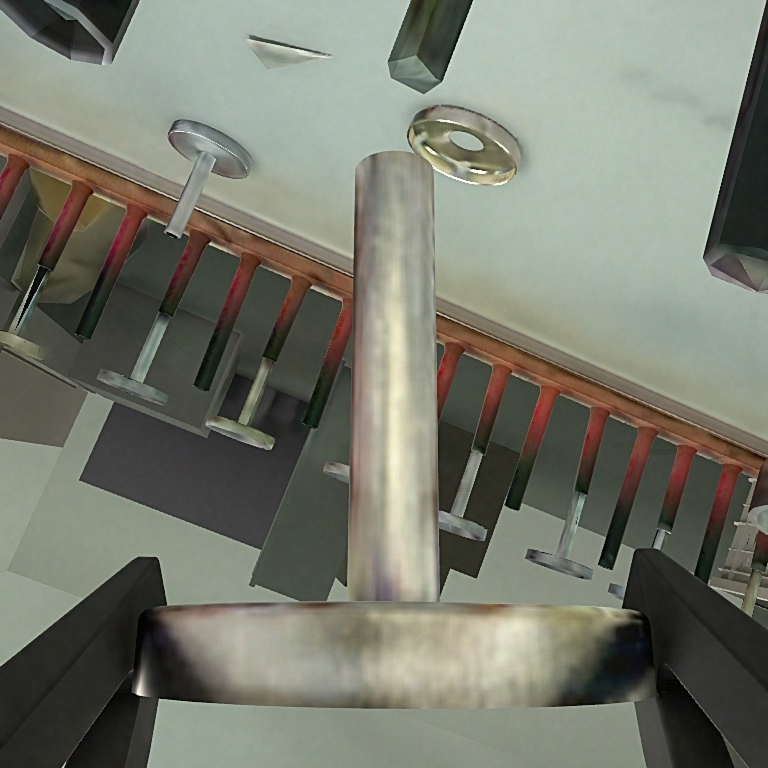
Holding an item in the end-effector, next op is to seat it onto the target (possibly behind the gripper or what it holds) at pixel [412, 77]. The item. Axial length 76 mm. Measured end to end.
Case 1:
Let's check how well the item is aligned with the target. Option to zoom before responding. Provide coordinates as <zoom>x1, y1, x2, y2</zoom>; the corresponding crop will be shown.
<zoom>220, 20, 560, 360</zoom>
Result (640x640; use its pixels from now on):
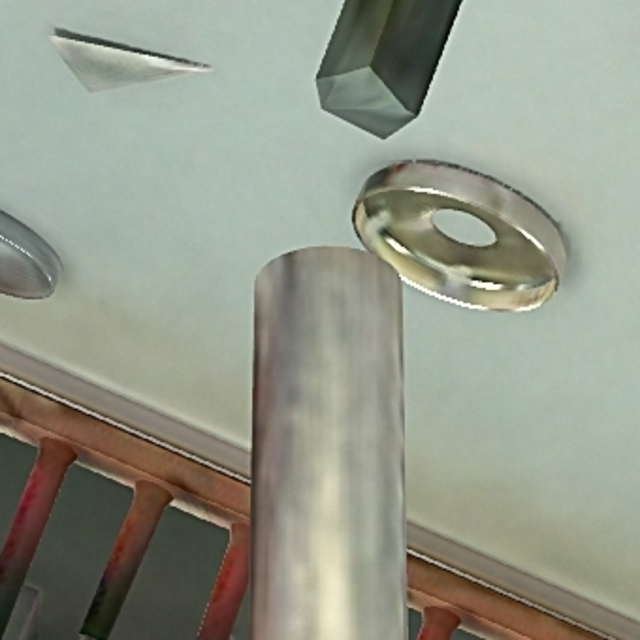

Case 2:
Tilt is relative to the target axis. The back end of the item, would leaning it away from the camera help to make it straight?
Yes

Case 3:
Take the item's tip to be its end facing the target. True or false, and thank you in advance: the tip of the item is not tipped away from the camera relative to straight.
False

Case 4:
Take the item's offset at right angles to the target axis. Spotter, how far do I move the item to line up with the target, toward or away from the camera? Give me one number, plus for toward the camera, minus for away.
+5.8 mm

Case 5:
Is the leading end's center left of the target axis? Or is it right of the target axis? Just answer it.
right

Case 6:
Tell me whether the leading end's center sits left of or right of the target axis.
right

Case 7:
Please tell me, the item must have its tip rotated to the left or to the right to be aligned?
To the right.
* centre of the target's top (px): [361, 108]
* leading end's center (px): [328, 288]
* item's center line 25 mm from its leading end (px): [327, 567]
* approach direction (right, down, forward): [0.36, -0.92, 0.17]
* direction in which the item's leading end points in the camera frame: [0.01, -0.95, 0.30]
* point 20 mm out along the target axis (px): [271, 325]
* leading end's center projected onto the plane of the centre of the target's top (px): [382, 156]
